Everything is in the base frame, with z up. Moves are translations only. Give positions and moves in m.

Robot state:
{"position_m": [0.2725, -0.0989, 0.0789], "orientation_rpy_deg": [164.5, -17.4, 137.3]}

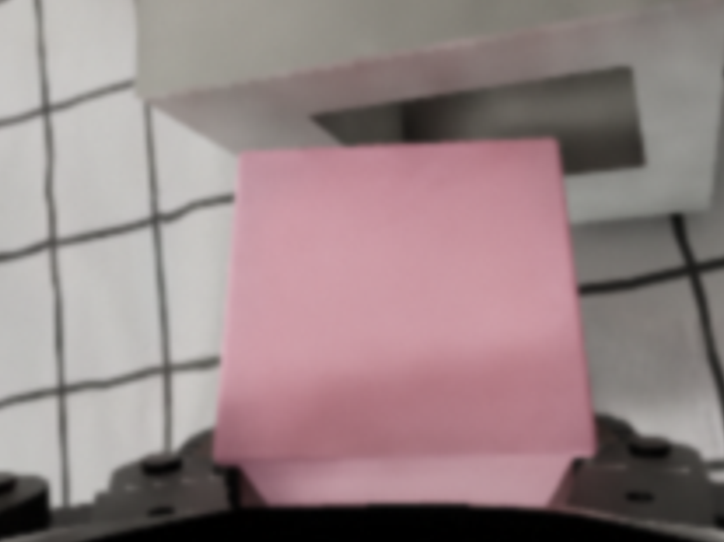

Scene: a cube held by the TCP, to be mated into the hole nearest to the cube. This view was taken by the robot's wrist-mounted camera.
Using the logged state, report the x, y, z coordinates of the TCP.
[0.2725, -0.0989, 0.0789]
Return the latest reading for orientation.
[164.5, -17.4, 137.3]
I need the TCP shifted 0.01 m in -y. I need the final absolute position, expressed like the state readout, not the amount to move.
[0.2725, -0.1089, 0.0789]
